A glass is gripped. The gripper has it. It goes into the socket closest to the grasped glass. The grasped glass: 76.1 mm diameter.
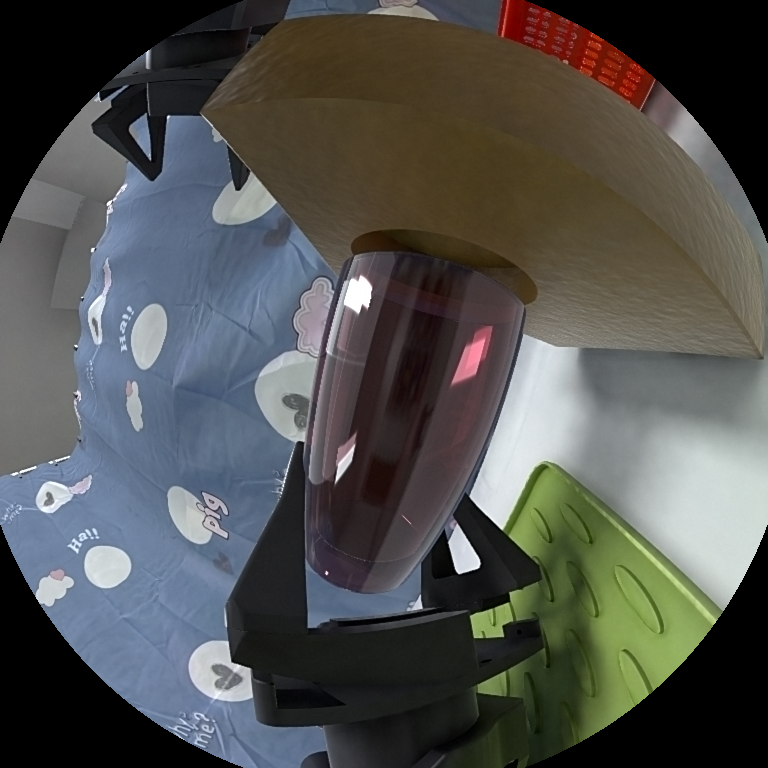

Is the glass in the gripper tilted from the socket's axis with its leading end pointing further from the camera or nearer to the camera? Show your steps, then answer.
If it were straight, the glass would be seen about 77° from end-on
It's seen about 73° from end-on
Its back end leans 77 - 73 = 4° nearer to the camera, so its leading end points further from the camera
So: Further
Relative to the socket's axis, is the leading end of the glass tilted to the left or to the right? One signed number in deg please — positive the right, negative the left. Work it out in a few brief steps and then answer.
Leading end at [433, 294]
50 mm back along its center line: [400, 413]
If it were straight, that would be at [400, 411]
The difference has a component of 0.6 px to the right
At about 2.45 px/mm, that's 0.6 / 2.45 = 0.2 mm
Its back end leans asin(0.2 / 50) = 0° that way
So: 0
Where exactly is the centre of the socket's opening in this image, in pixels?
[443, 274]
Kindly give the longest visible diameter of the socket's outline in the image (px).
193
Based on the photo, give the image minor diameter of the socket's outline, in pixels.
59
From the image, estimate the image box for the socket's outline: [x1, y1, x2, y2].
[351, 229, 538, 306]
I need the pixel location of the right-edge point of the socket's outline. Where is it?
[530, 303]
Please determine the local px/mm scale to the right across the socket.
2.4
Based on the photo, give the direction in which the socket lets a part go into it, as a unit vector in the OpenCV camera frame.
[0.26, -0.96, -0.13]
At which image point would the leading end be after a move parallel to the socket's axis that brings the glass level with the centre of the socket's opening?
[438, 274]
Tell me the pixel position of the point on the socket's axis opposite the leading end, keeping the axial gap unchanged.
[437, 295]
